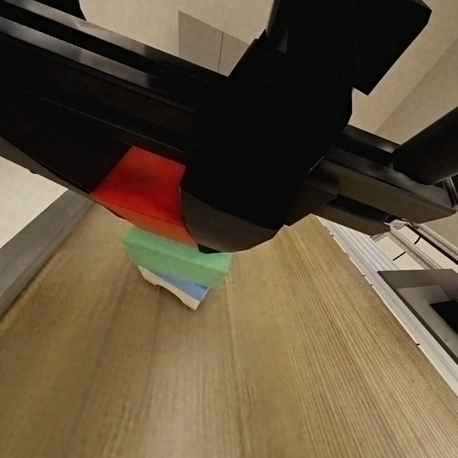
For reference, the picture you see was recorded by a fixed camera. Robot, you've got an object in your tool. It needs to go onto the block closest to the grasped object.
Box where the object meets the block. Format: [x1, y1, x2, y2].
[40, 70, 290, 320]
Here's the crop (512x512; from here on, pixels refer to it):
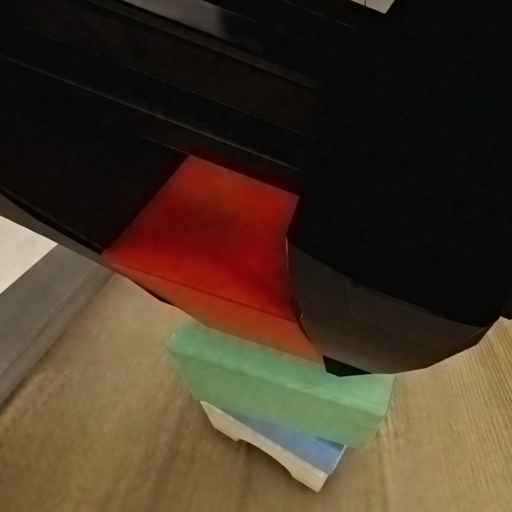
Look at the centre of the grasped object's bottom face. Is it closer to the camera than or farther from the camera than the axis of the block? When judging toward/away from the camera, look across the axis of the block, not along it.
farther
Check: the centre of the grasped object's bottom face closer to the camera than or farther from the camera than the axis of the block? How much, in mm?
1.9 mm farther
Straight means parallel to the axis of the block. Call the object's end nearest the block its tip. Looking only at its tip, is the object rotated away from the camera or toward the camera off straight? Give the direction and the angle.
Away from the camera, 21°
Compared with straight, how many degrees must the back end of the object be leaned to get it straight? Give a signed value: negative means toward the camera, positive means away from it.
+21°
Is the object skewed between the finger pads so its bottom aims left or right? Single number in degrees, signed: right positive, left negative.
0
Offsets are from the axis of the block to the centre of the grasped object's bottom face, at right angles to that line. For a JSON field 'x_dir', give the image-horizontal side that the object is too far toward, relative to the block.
left
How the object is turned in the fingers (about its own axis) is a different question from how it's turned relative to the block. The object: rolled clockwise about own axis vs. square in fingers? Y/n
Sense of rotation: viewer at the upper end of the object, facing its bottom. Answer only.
no
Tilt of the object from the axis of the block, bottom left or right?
right
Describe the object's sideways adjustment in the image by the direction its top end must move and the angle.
Right, 10°
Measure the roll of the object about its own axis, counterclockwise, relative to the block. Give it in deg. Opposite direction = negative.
-1
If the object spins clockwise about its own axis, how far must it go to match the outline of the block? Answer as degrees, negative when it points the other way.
-1
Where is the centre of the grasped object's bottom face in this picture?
(293, 294)
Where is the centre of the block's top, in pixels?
(300, 337)
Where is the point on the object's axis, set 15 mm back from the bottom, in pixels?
(278, 261)
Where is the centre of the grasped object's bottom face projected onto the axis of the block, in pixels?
(301, 300)
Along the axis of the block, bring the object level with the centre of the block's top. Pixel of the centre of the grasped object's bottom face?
(293, 332)
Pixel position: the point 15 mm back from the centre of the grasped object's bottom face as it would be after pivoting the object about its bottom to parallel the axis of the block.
(293, 241)
